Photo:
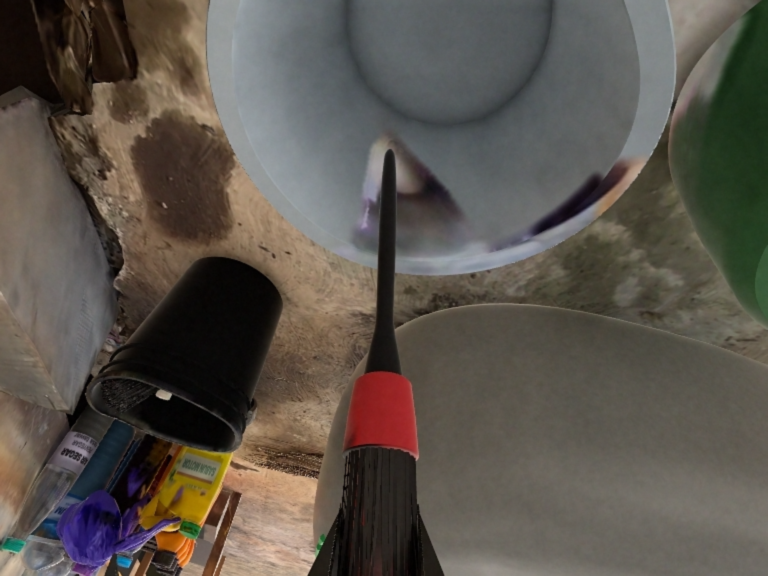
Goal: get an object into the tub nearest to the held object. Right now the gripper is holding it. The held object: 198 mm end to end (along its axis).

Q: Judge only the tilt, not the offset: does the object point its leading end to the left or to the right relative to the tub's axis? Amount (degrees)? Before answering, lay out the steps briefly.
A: Leading end at (389, 151)
50 mm back along its center line: (387, 221)
If it were straight, that would be at (369, 209)
The difference has a component of 21.2 px to the right
At about 2.23 px/mm, that's 21.2 / 2.23 = 9.5 mm
Its rear end leans asin(9.5 / 50) = 11° that way, so its leading end points to the left
Final answer: 11 deg left

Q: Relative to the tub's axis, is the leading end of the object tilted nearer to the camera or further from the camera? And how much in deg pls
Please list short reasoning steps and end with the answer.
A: Leading end at (389, 151)
50 mm back along its center line: (387, 221)
If it were straight, that would be at (369, 209)
The difference has a component of 6.6 px further from the camera
At about 1.73 px/mm, that's 6.6 / 1.73 = 3.8 mm
Its rear end leans asin(3.8 / 50) = 4° that way, so its leading end points nearer to the camera
Final answer: 4 deg nearer

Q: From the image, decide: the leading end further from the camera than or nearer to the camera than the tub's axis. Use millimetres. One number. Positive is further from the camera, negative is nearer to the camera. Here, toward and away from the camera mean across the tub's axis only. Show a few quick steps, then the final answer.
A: Leading end at (389, 151), tub at (419, 122)
Gap along the axis ≈ 16.8 mm
Pushed straight in, it lands at (395, 135)
Its miss has a component of 20.5 px further from the camera
Scale that way ≈ 1.73 px/mm
Offset = 20.5 / 1.73 = 11.8 mm
Final answer: 11.8
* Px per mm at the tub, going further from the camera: 1.8
